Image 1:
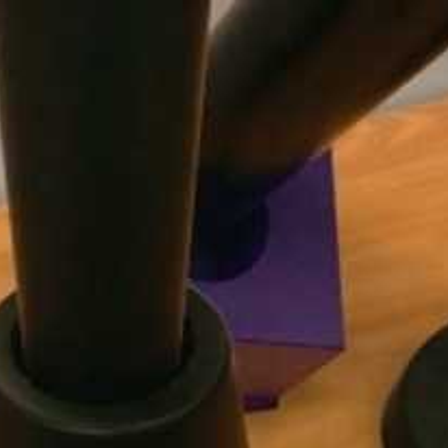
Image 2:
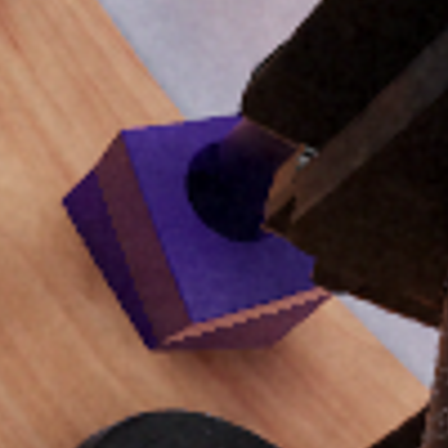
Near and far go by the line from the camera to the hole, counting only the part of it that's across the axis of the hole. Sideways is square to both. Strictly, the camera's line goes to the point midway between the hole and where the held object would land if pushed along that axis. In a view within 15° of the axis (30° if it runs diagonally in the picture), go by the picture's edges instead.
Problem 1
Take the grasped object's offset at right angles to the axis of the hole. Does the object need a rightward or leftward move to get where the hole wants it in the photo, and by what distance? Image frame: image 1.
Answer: Rightward, 7.8 mm

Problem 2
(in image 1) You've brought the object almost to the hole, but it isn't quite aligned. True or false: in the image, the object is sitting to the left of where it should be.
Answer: True

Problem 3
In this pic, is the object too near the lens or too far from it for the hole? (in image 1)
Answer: Too far

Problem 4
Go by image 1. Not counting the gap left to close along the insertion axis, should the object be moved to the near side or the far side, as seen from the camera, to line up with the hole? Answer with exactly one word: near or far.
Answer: near

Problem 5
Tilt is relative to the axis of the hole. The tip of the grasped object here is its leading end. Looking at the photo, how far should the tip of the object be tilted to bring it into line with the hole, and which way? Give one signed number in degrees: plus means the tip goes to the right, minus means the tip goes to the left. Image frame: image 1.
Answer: 7°
